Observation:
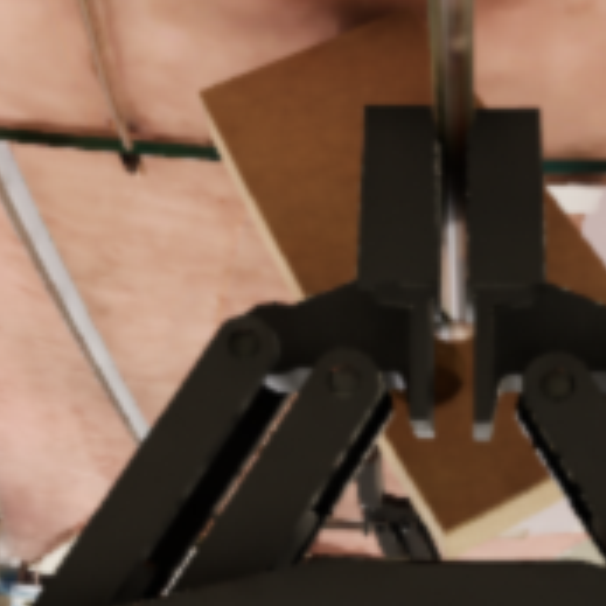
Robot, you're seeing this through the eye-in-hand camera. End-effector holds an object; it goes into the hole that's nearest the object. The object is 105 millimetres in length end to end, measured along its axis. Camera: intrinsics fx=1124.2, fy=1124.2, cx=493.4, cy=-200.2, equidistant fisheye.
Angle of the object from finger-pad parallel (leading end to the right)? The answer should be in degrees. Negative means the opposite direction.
+0.1

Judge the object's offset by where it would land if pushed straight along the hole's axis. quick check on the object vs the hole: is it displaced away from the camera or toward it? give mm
toward the camera, 3.8 mm

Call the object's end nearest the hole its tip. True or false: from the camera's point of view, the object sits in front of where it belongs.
True

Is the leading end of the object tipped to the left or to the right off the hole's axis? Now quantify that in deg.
left, 0.2°

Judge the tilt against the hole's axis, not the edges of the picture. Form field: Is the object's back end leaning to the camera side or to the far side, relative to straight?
The back end leans 1.6° to the far side.

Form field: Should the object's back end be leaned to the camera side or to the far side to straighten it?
The back end should be leaned 1.6° to the camera side.
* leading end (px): x=454, y=316
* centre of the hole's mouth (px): x=425, y=371
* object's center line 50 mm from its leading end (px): x=446, y=90
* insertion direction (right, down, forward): [-0.01, 0.79, 0.61]
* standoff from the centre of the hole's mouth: 27.5 mm
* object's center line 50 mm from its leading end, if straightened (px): x=445, y=101
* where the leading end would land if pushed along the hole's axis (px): x=458, y=390
